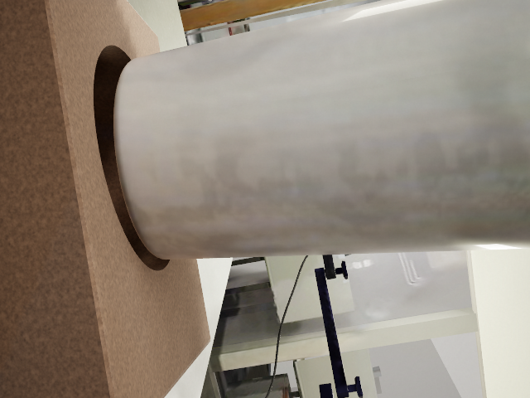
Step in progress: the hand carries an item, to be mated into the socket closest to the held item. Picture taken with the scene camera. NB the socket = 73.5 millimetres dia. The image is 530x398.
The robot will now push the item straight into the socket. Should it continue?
Not yet. Tilt the item's tail end 4 degrees up in the image and 2 degrees away from the camera, pivoting on its leading end. Then slide it straight in.

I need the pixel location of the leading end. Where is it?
(150, 160)

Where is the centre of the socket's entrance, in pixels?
(141, 159)

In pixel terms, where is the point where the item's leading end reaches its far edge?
(175, 155)

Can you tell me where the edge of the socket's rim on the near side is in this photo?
(102, 166)

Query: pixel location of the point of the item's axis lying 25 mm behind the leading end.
(224, 151)

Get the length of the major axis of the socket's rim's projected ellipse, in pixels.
230 px

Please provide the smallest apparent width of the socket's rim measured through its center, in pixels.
66 px

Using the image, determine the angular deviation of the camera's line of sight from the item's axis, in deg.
73 degrees

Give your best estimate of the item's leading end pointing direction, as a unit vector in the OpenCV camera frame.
[-0.99, 0.12, 0.11]

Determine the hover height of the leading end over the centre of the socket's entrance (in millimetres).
2.5 mm

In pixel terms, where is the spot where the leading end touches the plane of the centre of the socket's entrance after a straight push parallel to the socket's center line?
(142, 162)
